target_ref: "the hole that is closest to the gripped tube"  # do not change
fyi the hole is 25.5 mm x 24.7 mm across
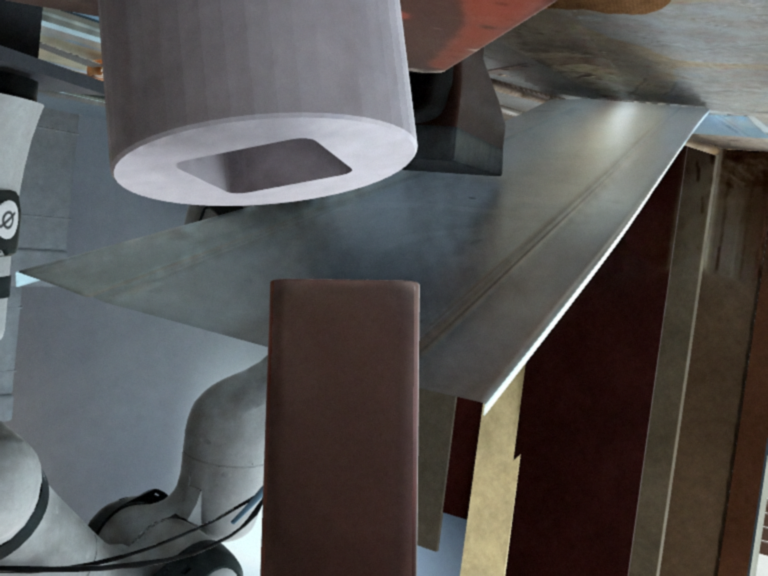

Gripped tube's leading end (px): [347, 290]
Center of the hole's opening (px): [267, 168]
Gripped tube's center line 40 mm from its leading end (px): [342, 532]
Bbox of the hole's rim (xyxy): [168, 135, 356, 195]
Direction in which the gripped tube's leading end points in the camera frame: [0.01, -0.99, 0.15]
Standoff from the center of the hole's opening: 23.2 mm
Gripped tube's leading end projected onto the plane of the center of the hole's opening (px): [333, 160]
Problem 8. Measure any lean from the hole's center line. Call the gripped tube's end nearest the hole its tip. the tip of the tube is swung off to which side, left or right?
right
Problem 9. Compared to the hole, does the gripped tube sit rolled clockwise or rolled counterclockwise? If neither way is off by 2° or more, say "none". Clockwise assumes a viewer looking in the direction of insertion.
Clockwise
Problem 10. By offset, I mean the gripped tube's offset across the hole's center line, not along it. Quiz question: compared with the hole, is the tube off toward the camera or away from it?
Toward it
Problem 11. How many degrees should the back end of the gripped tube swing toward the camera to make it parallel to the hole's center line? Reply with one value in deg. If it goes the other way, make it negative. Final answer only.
-0.3
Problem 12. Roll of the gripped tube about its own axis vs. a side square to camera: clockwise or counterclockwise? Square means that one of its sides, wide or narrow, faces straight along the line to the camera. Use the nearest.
Counterclockwise
